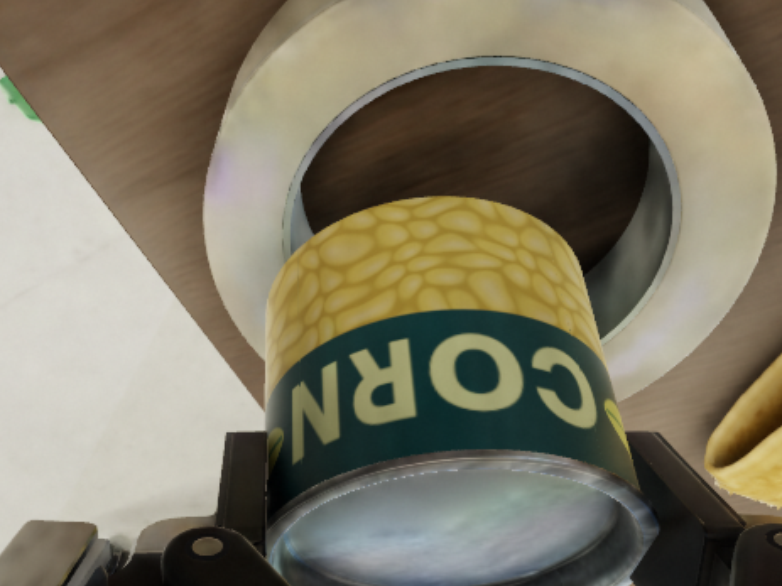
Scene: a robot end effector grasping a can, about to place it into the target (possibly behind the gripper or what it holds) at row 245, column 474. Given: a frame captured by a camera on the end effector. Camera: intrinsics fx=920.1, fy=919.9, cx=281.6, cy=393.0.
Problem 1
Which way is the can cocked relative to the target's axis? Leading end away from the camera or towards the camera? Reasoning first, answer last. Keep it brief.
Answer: Leading end at [421, 313]
50 mm back along its center line: [448, 533]
If it were straight, that would be at [425, 500]
The difference has a component of 38.9 px away from the camera
At about 3.88 px/mm, that's 38.9 / 3.88 = 10.0 mm
Its rear end leans asin(10.0 / 50) = 12° that way, so its leading end points towards the camera
=> Towards

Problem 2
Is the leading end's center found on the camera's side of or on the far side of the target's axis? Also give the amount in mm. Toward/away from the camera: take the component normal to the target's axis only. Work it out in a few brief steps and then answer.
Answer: Leading end at [421, 313], target at [474, 245]
Gap along the axis ≈ 12.4 mm
Pushed straight in, it lands at [421, 278]
Its miss has a component of 28.8 px away from the camera
Scale that way ≈ 3.97 px/mm
Offset = 28.8 / 3.97 = 7.3 mm
=> 7.3 mm to the far side

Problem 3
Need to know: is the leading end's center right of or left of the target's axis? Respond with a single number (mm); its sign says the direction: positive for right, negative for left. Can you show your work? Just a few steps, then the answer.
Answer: Leading end at [421, 313], target at [474, 245]
Gap along the axis ≈ 12.4 mm
Pushed straight in, it lands at [421, 278]
Its miss has a component of 55.0 px left
Scale that way ≈ 4.86 px/mm
Offset = 55.0 / 4.86 = 11.3 mm
=> -11.3

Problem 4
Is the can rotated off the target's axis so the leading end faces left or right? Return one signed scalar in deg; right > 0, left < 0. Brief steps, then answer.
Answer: Leading end at [421, 313]
50 mm back along its center line: [448, 533]
If it were straight, that would be at [425, 500]
The difference has a component of 20.5 px right
At about 6.05 px/mm, that's 20.5 / 6.05 = 3.4 mm
Its rear end leans asin(3.4 / 50) = 4° that way, so its leading end points left
=> -4
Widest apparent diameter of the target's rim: 386 px
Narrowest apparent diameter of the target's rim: 314 px
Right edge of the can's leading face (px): [582, 294]
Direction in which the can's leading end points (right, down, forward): [0.00, -0.80, 0.59]
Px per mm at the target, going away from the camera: 4.1
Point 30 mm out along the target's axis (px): [483, 337]
